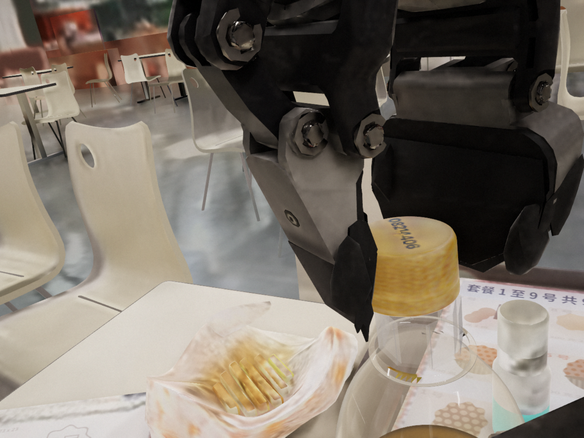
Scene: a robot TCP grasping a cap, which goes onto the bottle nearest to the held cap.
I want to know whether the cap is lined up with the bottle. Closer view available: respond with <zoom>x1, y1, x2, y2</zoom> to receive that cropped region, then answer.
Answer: <zoom>330, 210, 500, 380</zoom>
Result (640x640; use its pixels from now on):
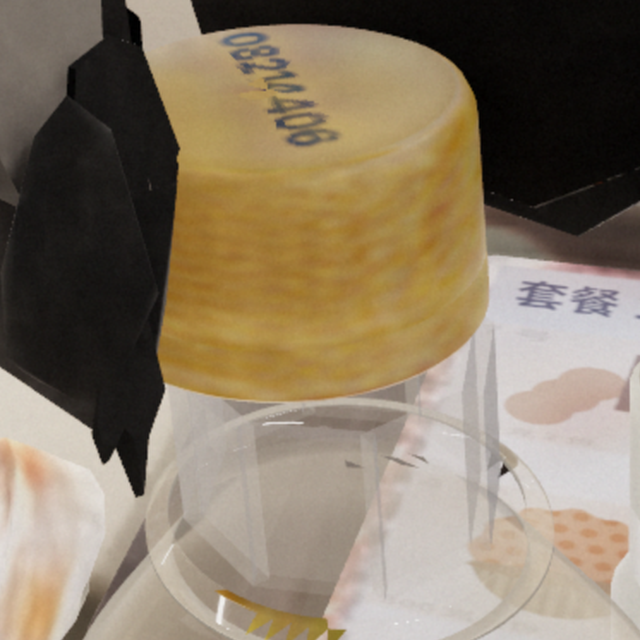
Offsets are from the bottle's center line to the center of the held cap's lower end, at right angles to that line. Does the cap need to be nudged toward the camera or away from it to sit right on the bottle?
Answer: Toward it
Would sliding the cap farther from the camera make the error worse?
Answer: Yes
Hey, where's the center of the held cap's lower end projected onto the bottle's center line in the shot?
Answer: (329, 329)
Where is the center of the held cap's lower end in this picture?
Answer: (285, 299)
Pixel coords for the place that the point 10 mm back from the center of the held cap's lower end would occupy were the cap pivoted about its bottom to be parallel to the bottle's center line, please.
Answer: (276, 183)
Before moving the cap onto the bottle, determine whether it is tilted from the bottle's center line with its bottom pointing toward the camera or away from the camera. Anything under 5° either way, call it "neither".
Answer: neither
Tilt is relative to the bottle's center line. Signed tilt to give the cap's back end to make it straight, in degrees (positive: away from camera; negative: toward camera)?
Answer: -3°
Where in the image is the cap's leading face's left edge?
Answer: (91, 307)
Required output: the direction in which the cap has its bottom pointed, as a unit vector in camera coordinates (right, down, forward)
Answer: [0.15, 0.93, 0.35]
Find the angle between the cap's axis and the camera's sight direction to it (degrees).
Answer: 60
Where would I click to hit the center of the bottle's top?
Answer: (330, 346)
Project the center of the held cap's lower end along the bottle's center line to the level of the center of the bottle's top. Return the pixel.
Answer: (286, 316)
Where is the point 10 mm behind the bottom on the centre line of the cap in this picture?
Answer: (275, 179)
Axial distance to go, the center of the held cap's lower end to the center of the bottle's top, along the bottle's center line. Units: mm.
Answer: 1.5 mm
